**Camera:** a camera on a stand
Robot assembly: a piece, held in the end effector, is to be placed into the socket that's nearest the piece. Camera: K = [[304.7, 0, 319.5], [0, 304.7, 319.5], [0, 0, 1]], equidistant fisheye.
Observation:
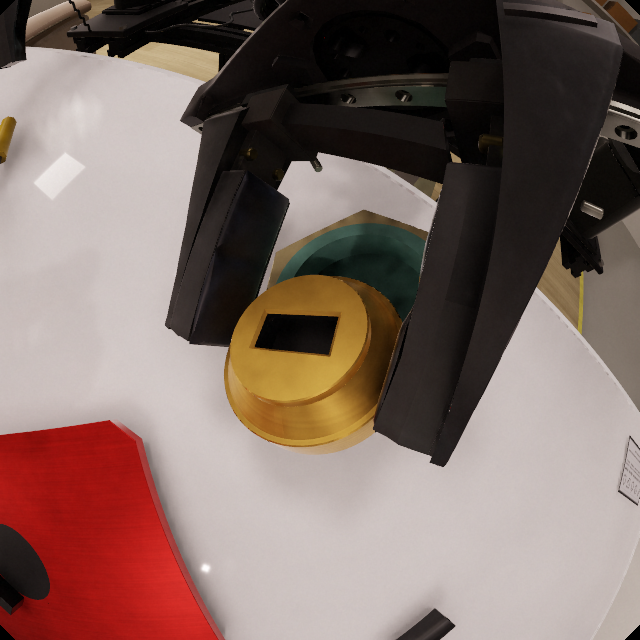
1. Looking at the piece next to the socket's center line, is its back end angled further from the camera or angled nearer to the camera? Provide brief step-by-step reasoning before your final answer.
Leading end at (319, 367)
10 mm back along its center line: (305, 347)
If it were straight, that would be at (307, 352)
The difference has a component of 5.4 px further from the camera
At about 4.13 px/mm, that's 5.4 / 4.13 = 1.3 mm
Its back end leans asin(1.3 / 10) = 7° that way, so its leading end points nearer to the camera
Answer: Further
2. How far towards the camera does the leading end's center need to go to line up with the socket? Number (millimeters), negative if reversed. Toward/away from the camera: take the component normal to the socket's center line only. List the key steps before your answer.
Leading end at (319, 367), socket at (358, 290)
Gap along the axis ≈ 6.6 mm
Pushed straight in, it lands at (325, 375)
Its miss has a component of 64.4 px nearer to the camera
Scale that way ≈ 3.21 px/mm
Offset = 64.4 / 3.21 = 20.1 mm
Answer: -20.1
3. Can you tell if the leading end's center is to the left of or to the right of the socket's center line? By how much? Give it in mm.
Left, 17.9 mm
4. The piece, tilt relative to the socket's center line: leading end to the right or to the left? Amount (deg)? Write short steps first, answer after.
Leading end at (319, 367)
10 mm back along its center line: (305, 347)
If it were straight, that would be at (307, 352)
The difference has a component of 0.0 px to the left
At about 4.59 px/mm, that's 0.0 / 4.59 = 0.0 mm
Its back end leans asin(0.0 / 10) = 0° that way
Answer: 0 deg
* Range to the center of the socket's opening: 9.0 cm
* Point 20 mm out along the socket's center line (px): (346, 245)
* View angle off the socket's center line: 34 deg
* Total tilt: 8 deg
